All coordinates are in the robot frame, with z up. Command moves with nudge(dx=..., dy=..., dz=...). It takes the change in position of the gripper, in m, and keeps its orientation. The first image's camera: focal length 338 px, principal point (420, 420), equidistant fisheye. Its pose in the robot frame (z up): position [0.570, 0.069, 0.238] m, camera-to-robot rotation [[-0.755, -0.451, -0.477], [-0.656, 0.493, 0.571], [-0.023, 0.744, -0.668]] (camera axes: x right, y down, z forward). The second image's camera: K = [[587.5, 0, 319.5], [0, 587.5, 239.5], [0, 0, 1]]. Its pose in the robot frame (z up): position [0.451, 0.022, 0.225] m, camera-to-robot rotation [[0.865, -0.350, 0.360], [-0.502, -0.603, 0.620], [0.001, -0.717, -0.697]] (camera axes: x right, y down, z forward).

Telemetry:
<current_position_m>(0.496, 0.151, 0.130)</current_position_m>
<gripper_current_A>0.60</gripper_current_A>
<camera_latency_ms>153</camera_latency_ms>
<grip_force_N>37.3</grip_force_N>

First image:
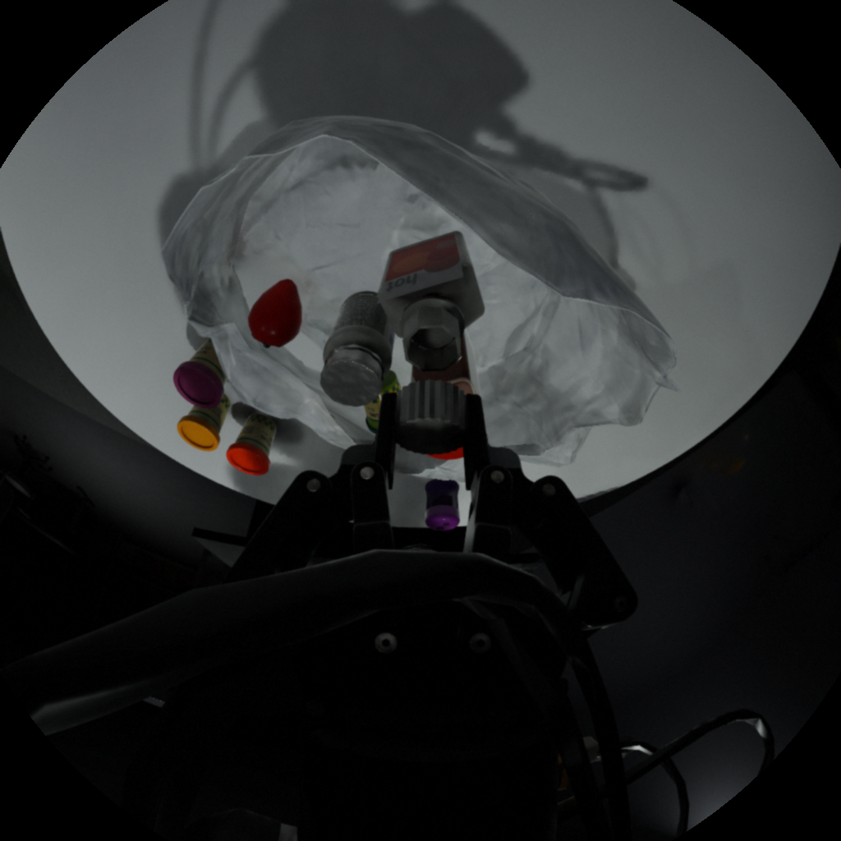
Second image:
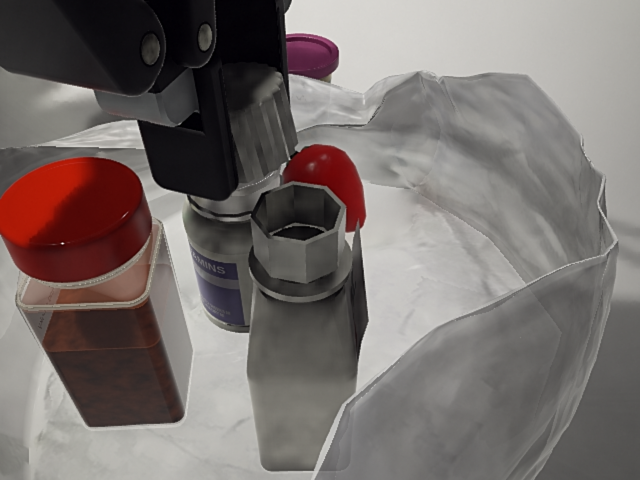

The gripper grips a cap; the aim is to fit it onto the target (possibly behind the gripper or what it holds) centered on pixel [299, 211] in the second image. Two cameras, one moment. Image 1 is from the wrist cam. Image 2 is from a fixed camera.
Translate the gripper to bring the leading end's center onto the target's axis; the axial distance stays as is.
nudge(dx=0.011, dy=-0.013, dz=0.000)

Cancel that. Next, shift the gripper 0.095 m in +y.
nudge(dx=0.000, dy=0.095, dz=0.000)
